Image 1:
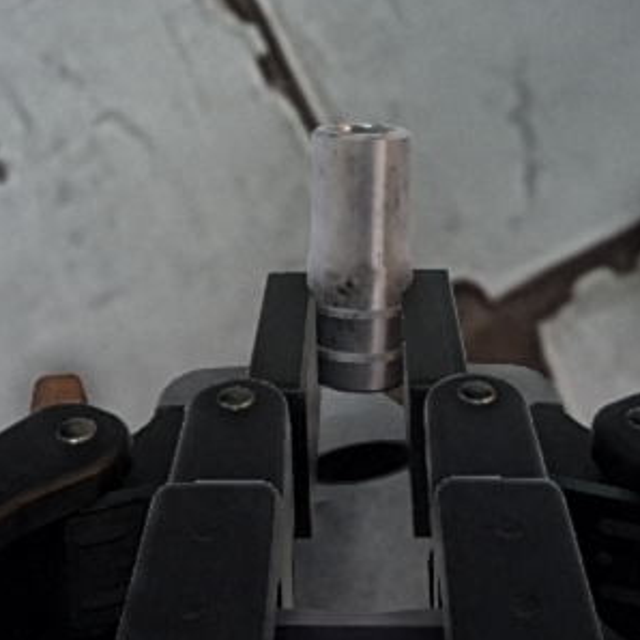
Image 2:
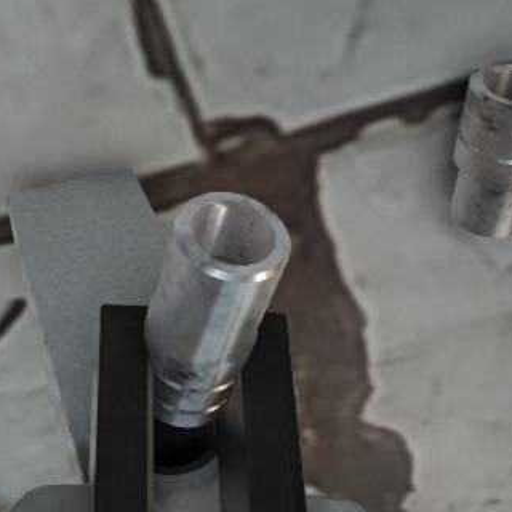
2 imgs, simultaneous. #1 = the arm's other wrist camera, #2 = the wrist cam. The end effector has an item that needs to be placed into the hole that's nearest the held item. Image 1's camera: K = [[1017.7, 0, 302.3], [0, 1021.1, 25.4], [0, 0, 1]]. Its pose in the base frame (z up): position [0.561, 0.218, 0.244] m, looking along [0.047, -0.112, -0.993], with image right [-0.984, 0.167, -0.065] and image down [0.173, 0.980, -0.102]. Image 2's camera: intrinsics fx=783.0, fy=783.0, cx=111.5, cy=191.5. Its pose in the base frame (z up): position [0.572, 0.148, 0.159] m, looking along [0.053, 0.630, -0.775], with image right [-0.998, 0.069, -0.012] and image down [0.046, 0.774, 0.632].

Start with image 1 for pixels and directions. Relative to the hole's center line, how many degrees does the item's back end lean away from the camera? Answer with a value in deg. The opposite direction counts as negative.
-8
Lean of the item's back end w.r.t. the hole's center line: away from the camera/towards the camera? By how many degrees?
Towards, 8 deg
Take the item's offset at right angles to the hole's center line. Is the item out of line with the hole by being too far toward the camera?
Yes
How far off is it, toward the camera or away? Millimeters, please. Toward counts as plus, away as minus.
+2 mm
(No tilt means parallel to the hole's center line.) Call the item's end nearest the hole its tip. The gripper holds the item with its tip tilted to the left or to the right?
The tip is tilted to the left.
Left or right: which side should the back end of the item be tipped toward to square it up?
Left
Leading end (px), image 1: [358, 375]
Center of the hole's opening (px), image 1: [360, 461]
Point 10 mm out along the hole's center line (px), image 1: [349, 396]
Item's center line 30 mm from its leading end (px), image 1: [361, 186]
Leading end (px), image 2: [180, 383]
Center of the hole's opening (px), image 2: [169, 423]
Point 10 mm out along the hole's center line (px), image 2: [168, 388]
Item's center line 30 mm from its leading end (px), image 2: [218, 273]
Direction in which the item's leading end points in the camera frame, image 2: [-0.11, 0.68, 0.72]
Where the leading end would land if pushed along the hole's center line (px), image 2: [181, 429]
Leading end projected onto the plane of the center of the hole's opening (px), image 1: [373, 462]
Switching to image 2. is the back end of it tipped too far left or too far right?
right
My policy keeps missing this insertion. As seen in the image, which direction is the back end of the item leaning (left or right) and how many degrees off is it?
Right, 11 degrees
